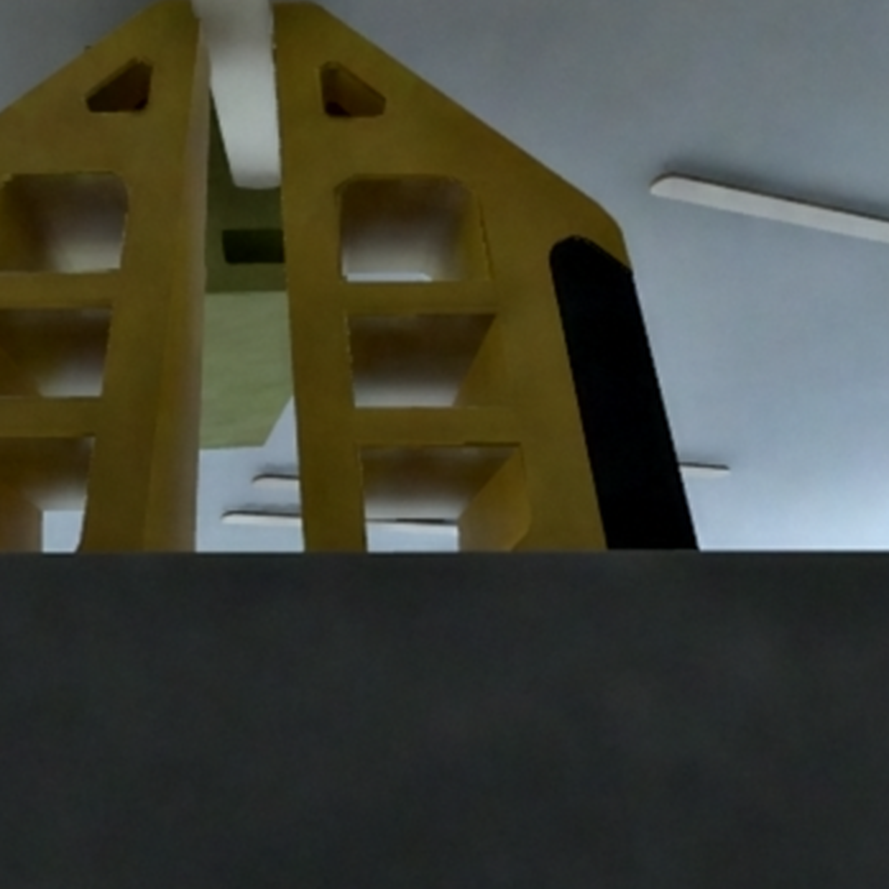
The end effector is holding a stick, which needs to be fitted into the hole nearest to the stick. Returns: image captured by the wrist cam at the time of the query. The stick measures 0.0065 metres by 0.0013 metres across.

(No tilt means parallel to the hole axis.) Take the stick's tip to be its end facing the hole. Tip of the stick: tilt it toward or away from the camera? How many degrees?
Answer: Toward, 26°

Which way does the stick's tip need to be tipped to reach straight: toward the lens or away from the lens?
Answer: Toward the lens, by 26°.

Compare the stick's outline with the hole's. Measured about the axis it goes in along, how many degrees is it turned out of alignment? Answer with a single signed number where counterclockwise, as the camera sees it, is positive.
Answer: -7 degrees

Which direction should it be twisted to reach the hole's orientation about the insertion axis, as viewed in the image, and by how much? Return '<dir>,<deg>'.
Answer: counterclockwise,7

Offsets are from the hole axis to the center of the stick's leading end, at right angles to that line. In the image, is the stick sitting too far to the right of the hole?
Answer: No

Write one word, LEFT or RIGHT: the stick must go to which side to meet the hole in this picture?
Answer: RIGHT

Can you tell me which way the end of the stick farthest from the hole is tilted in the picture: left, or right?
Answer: Left

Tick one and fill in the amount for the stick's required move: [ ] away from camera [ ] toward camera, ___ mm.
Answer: Toward camera, 7.4 mm
